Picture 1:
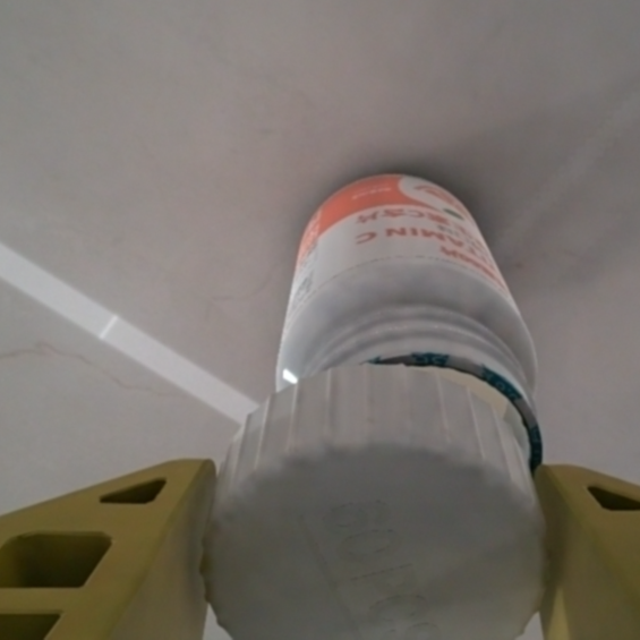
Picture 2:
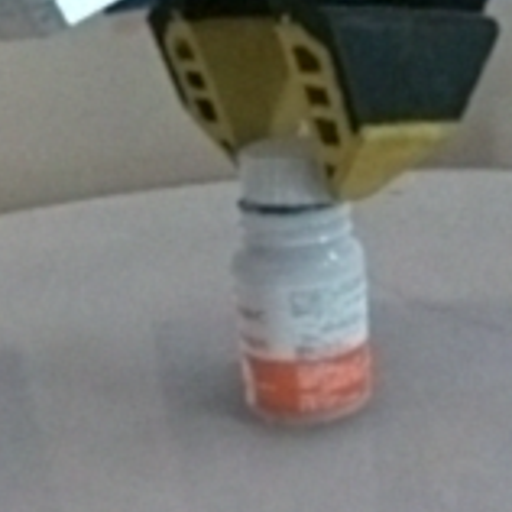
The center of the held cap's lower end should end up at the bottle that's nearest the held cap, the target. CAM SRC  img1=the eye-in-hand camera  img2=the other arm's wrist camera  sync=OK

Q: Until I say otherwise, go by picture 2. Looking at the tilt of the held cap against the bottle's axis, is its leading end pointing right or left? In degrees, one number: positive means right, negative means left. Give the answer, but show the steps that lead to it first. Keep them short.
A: Leading end at (307, 189)
10 mm back along its center line: (306, 160)
If it were straight, that would be at (305, 161)
The difference has a component of 0.7 px right
At about 3.24 px/mm, that's 0.7 / 3.24 = 0.2 mm
Its rear end leans asin(0.2 / 10) = 1° that way, so its leading end points left
Answer: -1
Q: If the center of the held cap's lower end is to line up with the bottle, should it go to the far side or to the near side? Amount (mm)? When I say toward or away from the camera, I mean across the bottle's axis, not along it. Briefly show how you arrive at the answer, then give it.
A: Picture 2: leading end at (307, 189), bottle at (291, 197)
Picture 1: leading end at (374, 493), bottle at (417, 465)
Let g be the gap along the axis, d the offset away from picture 2's camera, and s the offset to the right in picture 2
s ≈ 5.2 mm
In picture 2 it looks 2.2 mm out along the axis: 0.97 g + 0.25 d = 2.2
In picture 1 it looks -6.4 mm across the axis (right is positive): 0.73 d - 0.69 s = -6.4
Solving: g = 3.3 mm, d = -3.9 mm
Answer: 3.9 mm to the far side
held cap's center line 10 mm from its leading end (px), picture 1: (375, 549)
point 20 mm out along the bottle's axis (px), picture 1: (432, 577)
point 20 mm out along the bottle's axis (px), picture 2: (287, 140)
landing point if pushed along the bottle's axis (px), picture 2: (308, 199)
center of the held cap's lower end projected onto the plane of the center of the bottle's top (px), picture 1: (373, 477)
